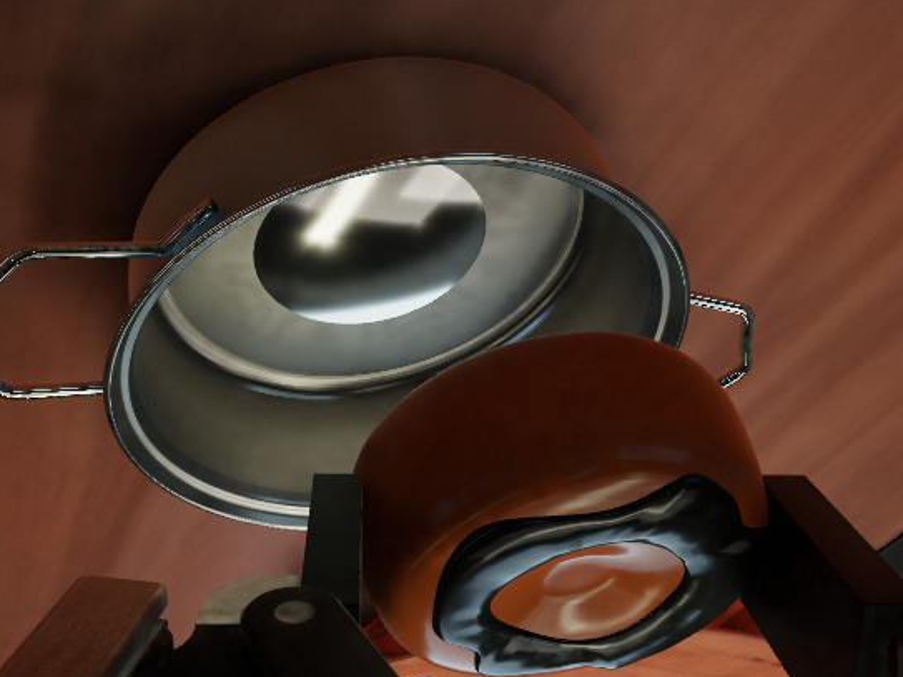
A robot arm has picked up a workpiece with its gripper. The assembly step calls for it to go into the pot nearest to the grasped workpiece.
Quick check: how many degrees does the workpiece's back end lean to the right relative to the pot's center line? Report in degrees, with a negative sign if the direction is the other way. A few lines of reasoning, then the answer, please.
Leading end at (533, 451)
20 mm back along its center line: (569, 561)
If it were straight, that would be at (570, 565)
The difference has a component of 0.1 px to the left
At about 6.93 px/mm, that's 0.1 / 6.93 = 0.0 mm
Its back end leans asin(0.0 / 20) = 0° that way
Answer: 0
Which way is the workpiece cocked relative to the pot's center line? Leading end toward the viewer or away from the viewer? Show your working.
If it were straight, the workpiece would be seen about 60° from end-on
It's seen about 56° from end-on
Its back end leans 60 - 56 = 4° toward the viewer, so its leading end points away from the viewer
Answer: away
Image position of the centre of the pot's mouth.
(404, 379)
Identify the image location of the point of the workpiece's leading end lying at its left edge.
(358, 500)
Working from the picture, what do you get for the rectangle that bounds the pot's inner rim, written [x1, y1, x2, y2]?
[113, 162, 679, 526]
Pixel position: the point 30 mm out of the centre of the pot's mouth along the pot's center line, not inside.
(443, 534)
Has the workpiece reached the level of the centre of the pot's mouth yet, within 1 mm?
no
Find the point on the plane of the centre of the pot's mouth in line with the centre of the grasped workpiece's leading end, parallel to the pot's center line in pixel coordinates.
(501, 351)
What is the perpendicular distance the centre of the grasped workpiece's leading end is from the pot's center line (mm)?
16.9 mm
